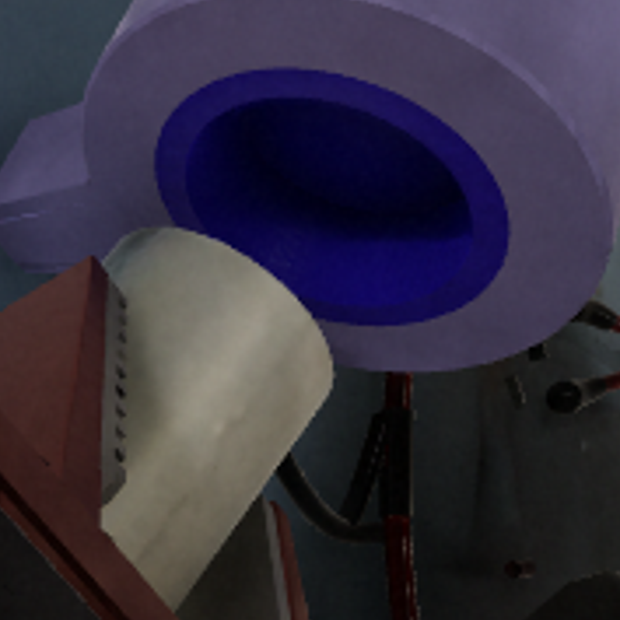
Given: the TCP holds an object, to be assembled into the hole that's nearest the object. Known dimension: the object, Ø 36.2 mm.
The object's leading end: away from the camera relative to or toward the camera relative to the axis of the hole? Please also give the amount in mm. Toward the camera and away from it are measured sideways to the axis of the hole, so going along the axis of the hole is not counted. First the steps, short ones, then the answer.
Leading end at [219, 321], hole at [321, 210]
Gap along the axis ≈ 9.1 mm
Pushed straight in, it lands at [242, 272]
Its miss has a component of 87.3 px away from the camera
Scale that way ≈ 4.59 px/mm
Offset = 87.3 / 4.59 = 19.0 mm
Answer: Away, 19.0 mm
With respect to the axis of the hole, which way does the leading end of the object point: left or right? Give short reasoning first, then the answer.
Leading end at [219, 321]
20 mm back along its center line: [140, 426]
If it were straight, that would be at [166, 437]
The difference has a component of 28.3 px left
At about 7.45 px/mm, that's 28.3 / 7.45 = 3.8 mm
Its tail end leans asin(3.8 / 20) = 11° that way, so its leading end points right
Answer: Right
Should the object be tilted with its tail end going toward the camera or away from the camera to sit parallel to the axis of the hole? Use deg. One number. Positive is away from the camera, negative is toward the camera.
-3
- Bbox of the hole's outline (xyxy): [184, 97, 472, 306]
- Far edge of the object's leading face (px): [197, 377]
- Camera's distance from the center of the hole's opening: 16.1 cm
